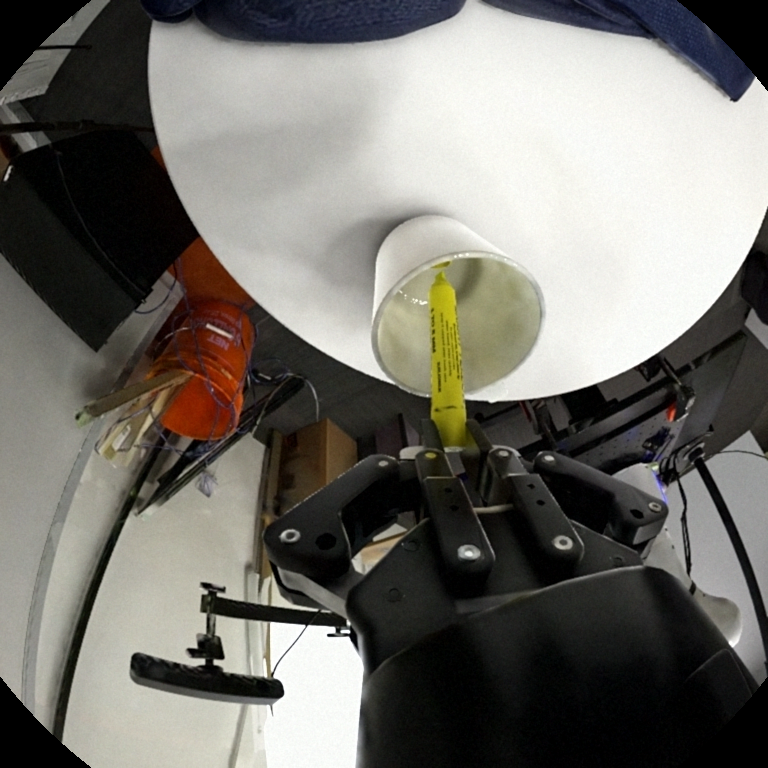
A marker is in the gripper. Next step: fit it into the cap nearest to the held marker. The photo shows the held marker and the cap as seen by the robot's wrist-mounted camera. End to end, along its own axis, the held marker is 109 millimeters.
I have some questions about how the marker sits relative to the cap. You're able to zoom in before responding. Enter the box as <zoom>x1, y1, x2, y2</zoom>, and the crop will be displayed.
<zoom>400, 230, 500, 330</zoom>
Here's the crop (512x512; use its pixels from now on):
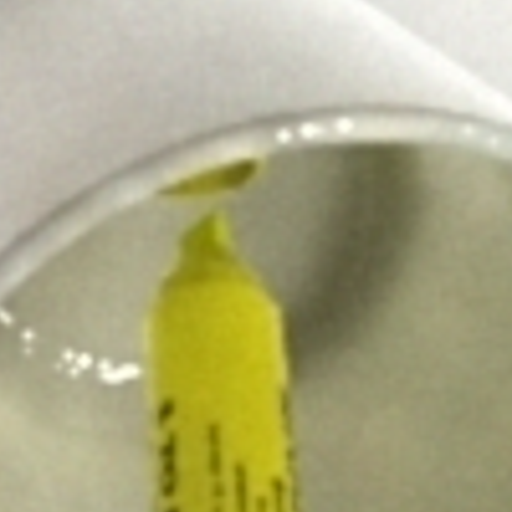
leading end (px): [206, 213]
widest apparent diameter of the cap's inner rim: 119 px
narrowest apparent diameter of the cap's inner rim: 50 px
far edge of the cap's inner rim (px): [204, 195]
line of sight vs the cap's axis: 65°
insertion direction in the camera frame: [-0.11, -0.99, 0.10]
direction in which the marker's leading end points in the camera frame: [0.02, -0.95, 0.32]
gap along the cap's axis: 0.0049 m
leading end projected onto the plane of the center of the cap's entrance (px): [200, 178]
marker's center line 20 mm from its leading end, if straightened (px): [232, 364]
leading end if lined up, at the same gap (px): [206, 206]
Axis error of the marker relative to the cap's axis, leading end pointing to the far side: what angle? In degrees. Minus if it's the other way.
14
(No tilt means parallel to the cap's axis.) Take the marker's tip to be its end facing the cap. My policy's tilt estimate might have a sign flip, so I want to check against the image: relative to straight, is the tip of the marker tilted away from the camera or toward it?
The tip is tilted away from the camera.
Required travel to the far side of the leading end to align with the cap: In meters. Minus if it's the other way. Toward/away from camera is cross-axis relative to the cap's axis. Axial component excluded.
-0.0022
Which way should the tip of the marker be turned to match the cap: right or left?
Left
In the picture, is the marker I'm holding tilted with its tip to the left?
No
